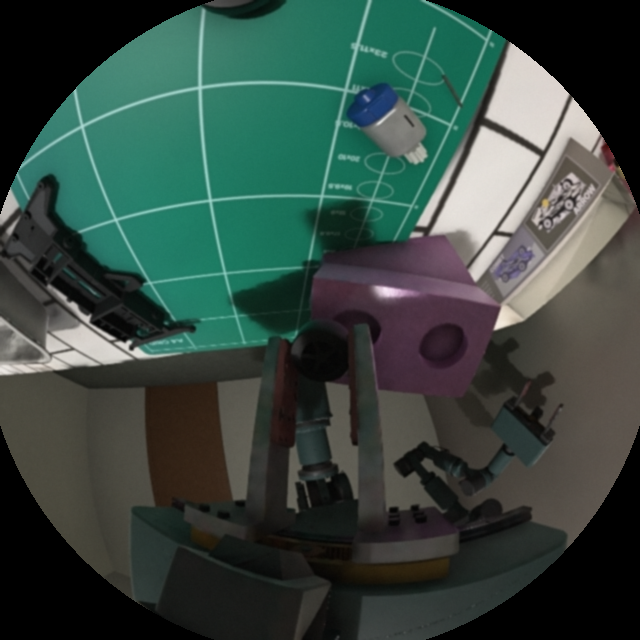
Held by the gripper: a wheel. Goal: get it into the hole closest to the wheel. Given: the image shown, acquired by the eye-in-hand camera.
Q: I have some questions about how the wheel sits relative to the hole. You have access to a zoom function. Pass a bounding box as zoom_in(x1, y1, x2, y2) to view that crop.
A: zoom_in(250, 260, 430, 440)
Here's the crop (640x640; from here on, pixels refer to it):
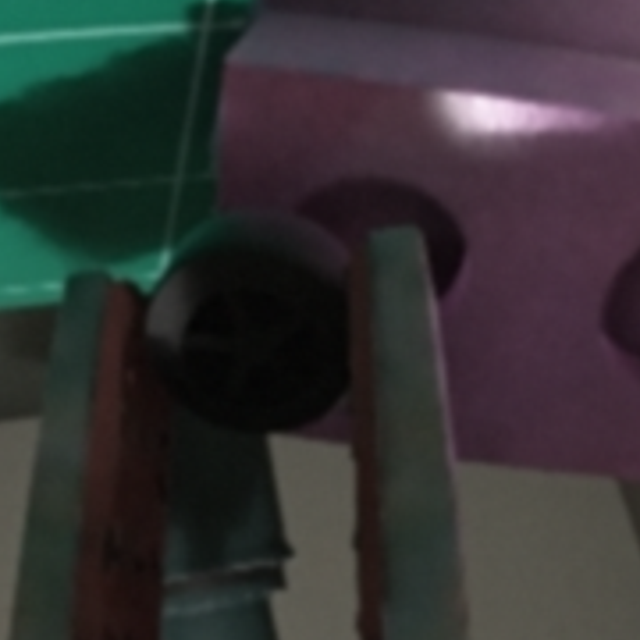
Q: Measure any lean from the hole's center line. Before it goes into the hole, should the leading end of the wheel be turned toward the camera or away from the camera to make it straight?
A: toward
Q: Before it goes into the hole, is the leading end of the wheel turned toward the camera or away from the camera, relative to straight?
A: away
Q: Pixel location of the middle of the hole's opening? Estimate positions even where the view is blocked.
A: (369, 267)
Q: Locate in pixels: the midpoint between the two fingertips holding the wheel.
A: (254, 297)
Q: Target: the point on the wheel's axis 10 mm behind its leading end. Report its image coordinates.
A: (251, 343)
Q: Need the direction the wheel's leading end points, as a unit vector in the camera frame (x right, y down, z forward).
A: [0.18, -0.37, 0.91]
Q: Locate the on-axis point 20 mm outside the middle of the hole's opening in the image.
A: (357, 353)
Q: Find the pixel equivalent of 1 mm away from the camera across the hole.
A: 6.6
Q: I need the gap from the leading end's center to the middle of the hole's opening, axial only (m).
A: 0.0146
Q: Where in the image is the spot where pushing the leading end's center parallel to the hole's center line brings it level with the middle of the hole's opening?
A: (285, 244)
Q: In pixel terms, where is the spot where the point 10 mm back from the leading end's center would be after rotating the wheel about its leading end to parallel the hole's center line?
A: (249, 348)
